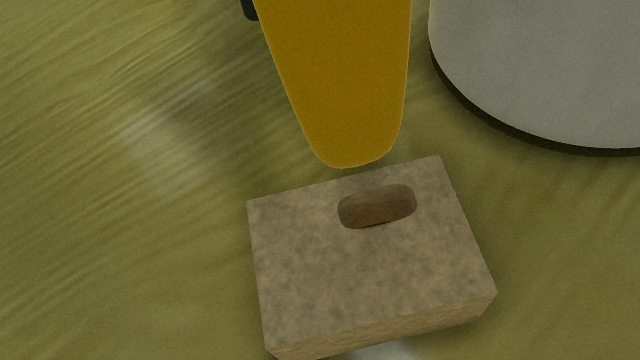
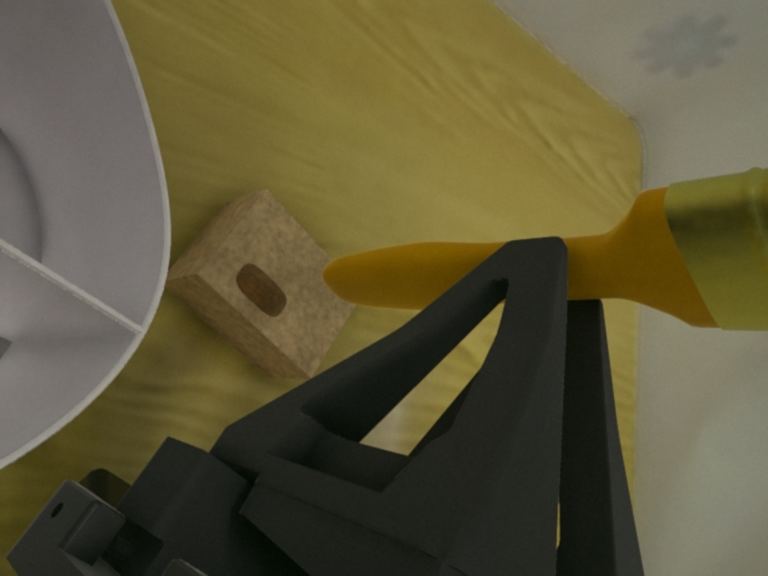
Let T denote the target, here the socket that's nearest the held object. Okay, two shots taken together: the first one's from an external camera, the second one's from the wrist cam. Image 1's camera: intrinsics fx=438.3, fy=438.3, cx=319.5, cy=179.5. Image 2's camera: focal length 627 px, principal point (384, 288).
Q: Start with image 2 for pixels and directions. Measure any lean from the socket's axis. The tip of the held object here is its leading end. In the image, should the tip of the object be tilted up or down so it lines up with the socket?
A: down
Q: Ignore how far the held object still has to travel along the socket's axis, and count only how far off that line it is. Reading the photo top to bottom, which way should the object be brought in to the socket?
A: Toward the top
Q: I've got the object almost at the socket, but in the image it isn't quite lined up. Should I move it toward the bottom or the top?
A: top
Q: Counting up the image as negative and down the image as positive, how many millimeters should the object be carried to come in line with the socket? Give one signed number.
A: -0.9 mm
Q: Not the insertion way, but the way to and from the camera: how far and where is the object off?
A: 6.4 mm too far from the camera
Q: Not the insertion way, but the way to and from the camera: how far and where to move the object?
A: 6.4 mm closer to the camera
